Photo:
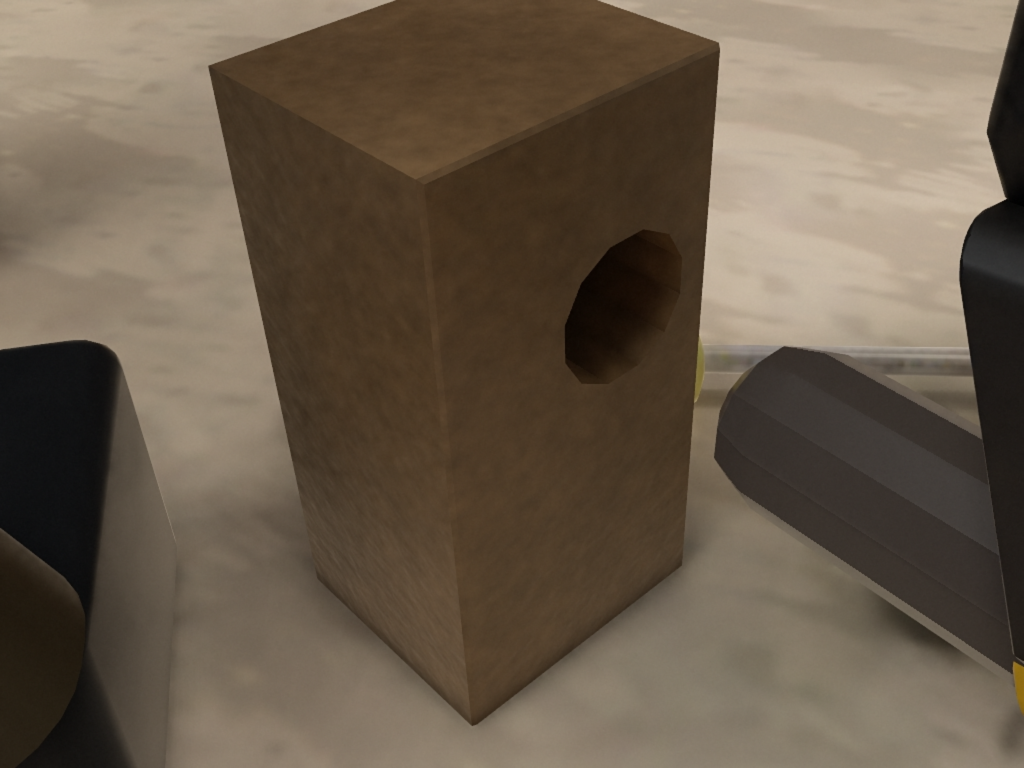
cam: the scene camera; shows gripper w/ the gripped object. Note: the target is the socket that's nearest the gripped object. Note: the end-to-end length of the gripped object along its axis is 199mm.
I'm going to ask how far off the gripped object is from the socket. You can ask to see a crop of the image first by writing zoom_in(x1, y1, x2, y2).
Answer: zoom_in(420, 120, 1020, 720)
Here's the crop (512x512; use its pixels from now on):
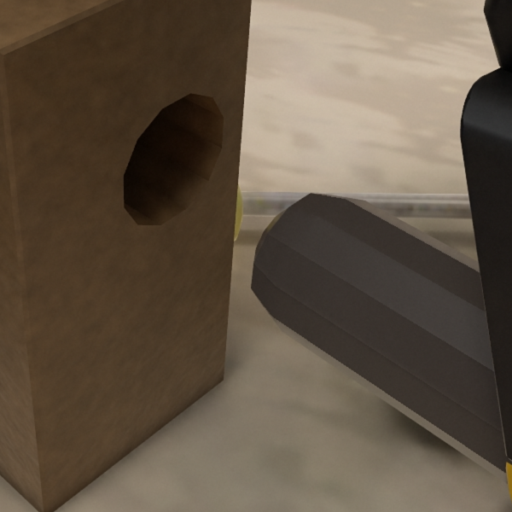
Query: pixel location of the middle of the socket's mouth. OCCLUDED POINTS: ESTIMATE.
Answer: (175, 161)
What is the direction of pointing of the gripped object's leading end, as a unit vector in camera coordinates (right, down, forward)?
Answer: [-0.67, -0.45, 0.59]
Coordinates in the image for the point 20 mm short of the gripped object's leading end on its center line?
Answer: (382, 301)
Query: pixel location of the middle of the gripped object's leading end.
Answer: (277, 239)
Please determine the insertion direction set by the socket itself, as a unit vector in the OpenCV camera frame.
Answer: [-0.67, -0.44, 0.60]
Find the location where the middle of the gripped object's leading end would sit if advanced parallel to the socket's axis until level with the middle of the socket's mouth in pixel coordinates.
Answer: (170, 178)
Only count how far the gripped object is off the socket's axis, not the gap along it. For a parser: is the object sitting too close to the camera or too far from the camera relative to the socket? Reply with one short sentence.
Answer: It is too far from the camera.
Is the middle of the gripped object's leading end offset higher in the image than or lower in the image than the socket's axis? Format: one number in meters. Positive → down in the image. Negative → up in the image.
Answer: 0.003
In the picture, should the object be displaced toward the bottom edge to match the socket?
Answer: No
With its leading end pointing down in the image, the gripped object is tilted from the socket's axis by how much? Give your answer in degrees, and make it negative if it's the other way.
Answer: -0.5
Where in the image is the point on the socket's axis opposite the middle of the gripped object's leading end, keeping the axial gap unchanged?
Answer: (282, 221)
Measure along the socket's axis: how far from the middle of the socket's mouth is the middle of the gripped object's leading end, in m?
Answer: 0.024 m
